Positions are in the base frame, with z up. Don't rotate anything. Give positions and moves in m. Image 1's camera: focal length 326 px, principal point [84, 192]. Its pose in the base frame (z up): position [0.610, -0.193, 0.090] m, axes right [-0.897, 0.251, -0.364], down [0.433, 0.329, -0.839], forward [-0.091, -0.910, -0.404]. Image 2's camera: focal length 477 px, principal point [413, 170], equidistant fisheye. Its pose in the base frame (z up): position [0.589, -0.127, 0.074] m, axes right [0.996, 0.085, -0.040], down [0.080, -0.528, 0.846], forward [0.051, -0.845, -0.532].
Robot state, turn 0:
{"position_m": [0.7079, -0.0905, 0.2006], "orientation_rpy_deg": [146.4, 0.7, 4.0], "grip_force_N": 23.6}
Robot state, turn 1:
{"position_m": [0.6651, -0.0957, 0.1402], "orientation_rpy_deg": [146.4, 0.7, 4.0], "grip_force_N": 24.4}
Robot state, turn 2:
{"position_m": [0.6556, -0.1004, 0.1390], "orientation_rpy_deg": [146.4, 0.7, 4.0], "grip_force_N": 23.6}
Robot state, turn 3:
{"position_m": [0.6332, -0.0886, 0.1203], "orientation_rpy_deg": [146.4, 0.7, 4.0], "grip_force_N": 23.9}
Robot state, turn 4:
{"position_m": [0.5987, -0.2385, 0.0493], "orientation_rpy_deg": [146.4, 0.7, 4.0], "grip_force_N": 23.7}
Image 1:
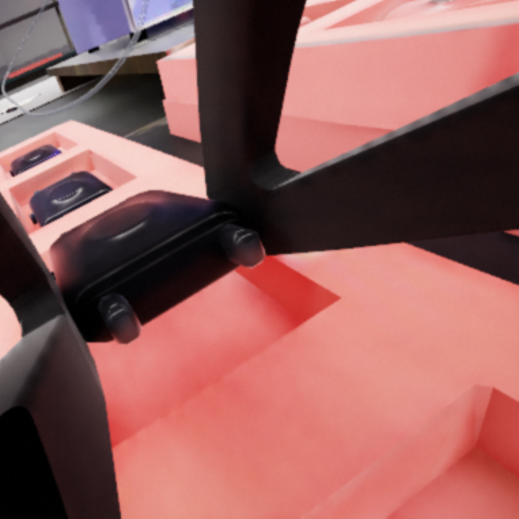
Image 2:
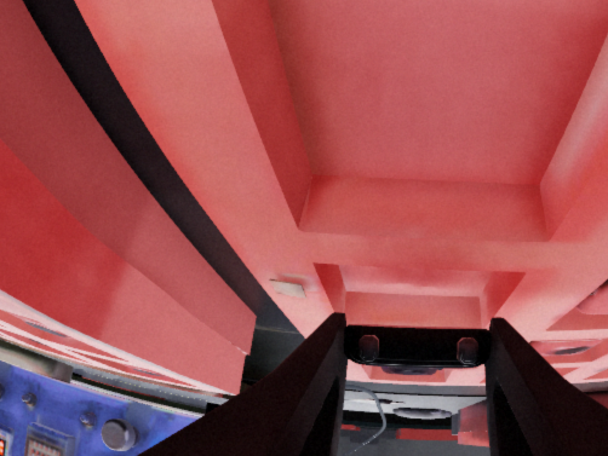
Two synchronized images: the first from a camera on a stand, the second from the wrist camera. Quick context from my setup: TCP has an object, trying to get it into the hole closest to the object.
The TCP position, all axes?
[0.5987, -0.2385, 0.0493]
